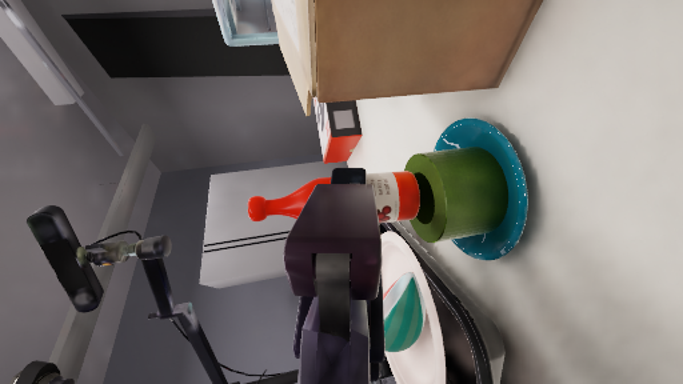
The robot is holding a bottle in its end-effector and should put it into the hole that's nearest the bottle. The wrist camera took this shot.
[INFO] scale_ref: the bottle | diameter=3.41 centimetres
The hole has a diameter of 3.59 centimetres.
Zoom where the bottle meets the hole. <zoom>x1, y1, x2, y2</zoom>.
<zoom>210, 50, 490, 330</zoom>
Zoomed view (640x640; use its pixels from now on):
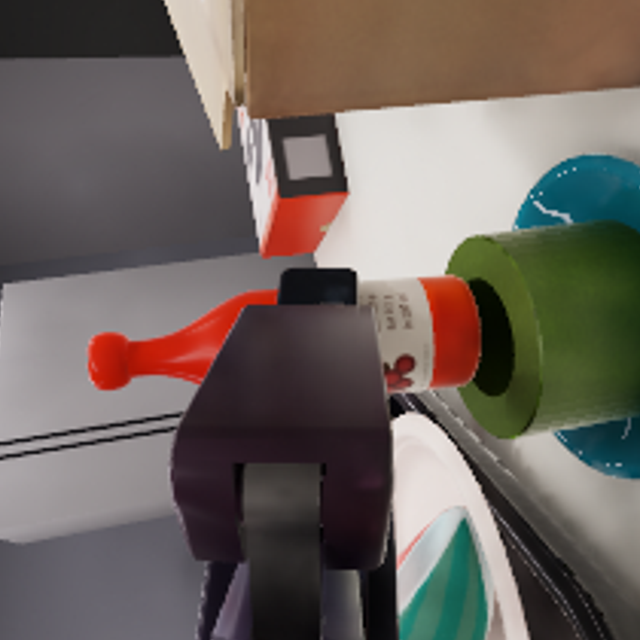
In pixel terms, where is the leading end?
(464, 329)
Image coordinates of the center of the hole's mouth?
(482, 337)
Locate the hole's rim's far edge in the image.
(458, 341)
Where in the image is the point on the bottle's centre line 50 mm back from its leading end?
(299, 344)
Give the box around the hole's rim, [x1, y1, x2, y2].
[456, 278, 514, 397]
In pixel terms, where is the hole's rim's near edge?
(512, 333)
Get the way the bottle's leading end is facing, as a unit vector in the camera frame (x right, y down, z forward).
[0.99, -0.09, 0.07]
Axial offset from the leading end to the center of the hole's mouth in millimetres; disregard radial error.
4.7 mm
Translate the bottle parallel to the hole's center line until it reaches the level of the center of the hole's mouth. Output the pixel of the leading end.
(478, 327)
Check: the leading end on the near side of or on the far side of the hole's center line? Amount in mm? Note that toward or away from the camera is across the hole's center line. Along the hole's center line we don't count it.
far side, 1.5 mm
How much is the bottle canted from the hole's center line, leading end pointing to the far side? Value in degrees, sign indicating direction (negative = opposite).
-5
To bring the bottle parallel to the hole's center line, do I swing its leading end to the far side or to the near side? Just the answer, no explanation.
far side
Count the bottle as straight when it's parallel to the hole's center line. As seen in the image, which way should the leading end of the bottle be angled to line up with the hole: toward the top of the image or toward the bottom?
top
